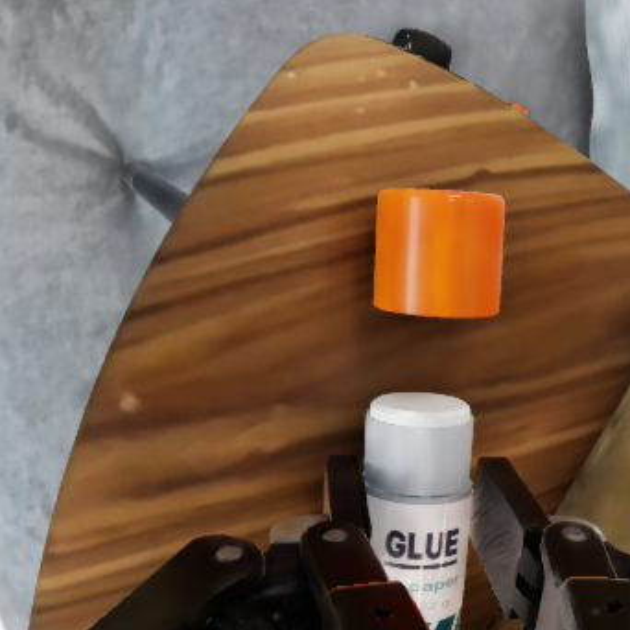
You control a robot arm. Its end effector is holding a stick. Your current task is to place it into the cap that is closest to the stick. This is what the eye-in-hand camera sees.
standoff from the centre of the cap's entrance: 21.2 mm
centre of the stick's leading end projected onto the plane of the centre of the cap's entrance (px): [425, 306]
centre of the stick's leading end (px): [420, 400]
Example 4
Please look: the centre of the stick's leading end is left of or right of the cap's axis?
left
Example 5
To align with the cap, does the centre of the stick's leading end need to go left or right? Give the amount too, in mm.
2.4 mm right
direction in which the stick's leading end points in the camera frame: [0.01, -0.96, -0.29]
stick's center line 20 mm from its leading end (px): [416, 485]
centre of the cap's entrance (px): [436, 308]
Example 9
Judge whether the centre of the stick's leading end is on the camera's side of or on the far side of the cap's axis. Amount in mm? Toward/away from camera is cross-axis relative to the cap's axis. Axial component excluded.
Hard to tell from this view: somewhere between 10.0 mm to the camera's side and 4.0 mm to the far side. A closer look or another angle would help.
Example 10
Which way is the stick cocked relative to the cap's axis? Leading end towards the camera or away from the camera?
away
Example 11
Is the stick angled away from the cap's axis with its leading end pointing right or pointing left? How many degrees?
1 degree left
